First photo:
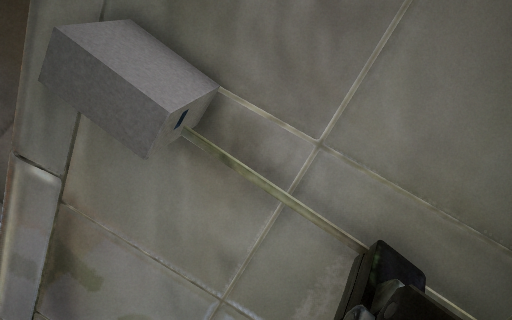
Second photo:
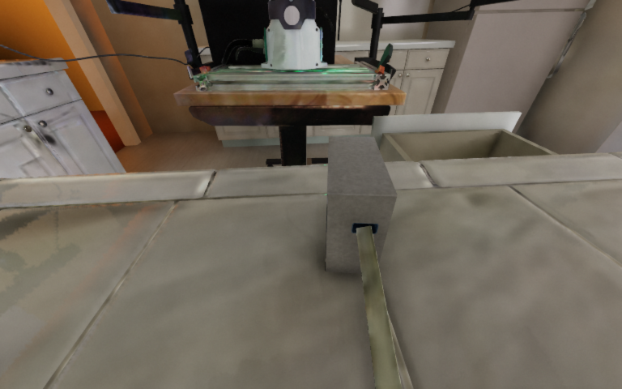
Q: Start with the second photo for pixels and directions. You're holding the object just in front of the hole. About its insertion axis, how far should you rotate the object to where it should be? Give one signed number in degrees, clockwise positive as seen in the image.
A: +18°
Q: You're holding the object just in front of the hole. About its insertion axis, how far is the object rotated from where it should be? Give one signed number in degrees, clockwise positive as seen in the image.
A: -18°
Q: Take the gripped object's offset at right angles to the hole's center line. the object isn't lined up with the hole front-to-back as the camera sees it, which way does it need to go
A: back, away from the camera
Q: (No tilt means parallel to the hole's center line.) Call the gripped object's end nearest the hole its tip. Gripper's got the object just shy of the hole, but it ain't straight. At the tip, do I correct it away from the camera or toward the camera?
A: Away
